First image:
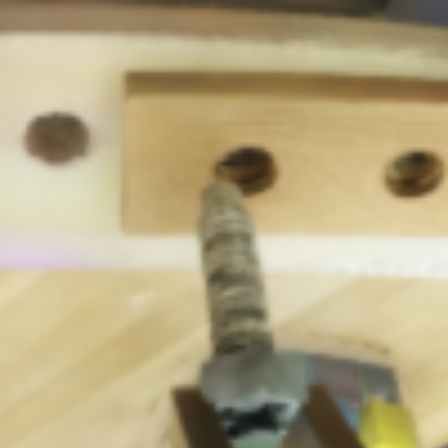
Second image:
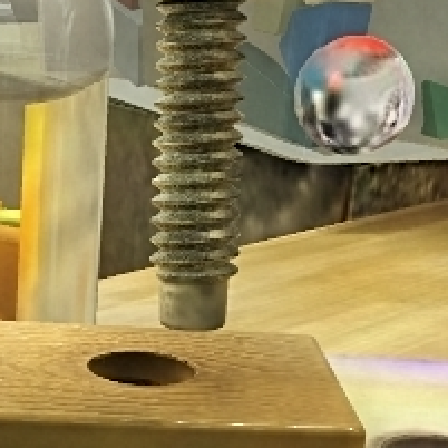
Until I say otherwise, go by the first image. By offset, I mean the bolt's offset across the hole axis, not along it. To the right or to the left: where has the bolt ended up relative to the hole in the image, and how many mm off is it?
To the left, 6 mm
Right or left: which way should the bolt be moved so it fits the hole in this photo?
right
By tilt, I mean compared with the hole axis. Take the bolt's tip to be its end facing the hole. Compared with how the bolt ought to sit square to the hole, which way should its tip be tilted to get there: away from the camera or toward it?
Away from the camera
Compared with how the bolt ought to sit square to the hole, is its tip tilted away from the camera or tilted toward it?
Toward it
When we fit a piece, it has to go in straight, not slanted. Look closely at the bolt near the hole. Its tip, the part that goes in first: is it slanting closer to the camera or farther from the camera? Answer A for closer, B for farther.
A
